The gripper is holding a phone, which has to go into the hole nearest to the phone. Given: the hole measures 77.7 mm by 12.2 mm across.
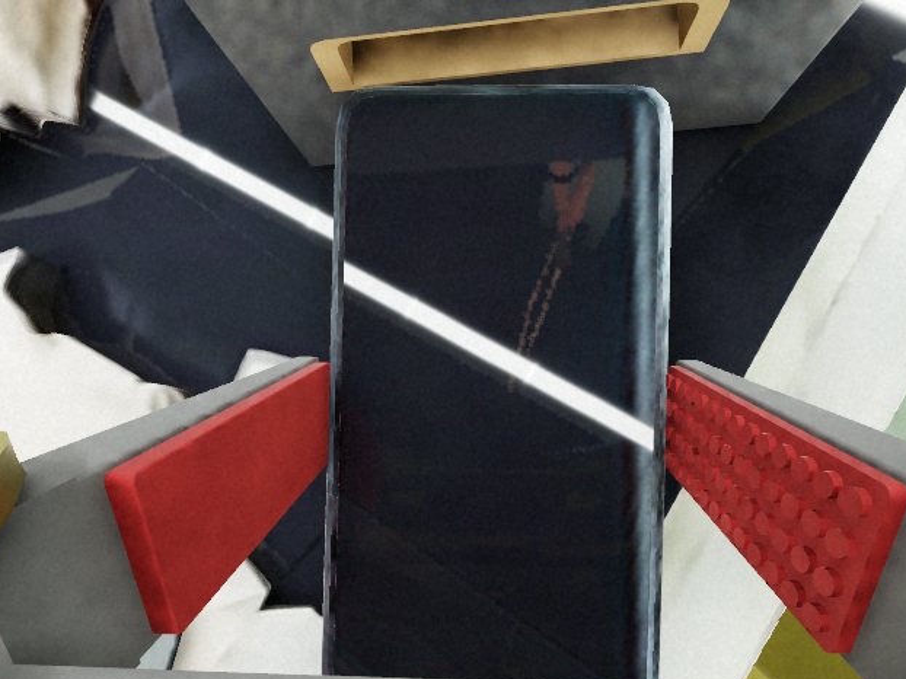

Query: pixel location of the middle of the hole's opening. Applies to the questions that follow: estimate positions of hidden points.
[513, 47]

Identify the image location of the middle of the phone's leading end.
[501, 99]

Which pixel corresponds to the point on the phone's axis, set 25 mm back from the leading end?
[499, 201]

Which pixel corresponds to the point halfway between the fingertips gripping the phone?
[494, 398]

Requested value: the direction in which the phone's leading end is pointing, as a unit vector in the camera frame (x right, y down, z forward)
[0.02, -1.00, 0.05]

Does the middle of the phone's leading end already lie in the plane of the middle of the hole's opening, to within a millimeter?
no

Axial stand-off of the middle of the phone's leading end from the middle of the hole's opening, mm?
7.2 mm

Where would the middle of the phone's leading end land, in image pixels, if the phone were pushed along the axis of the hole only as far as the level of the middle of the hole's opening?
[499, 70]

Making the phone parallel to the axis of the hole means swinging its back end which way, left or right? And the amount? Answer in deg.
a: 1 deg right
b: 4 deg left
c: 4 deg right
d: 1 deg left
c

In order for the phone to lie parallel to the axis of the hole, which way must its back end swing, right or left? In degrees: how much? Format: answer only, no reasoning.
4 deg right

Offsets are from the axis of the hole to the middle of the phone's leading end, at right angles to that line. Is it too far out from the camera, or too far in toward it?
Too far out from the camera, 5.7 mm.

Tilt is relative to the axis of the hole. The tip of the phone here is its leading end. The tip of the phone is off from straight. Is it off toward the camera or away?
away

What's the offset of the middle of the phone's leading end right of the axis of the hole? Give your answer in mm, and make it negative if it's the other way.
-3.4

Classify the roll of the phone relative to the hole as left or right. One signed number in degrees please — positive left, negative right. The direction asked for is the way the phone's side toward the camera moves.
-1

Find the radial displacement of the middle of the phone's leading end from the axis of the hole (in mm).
6.6
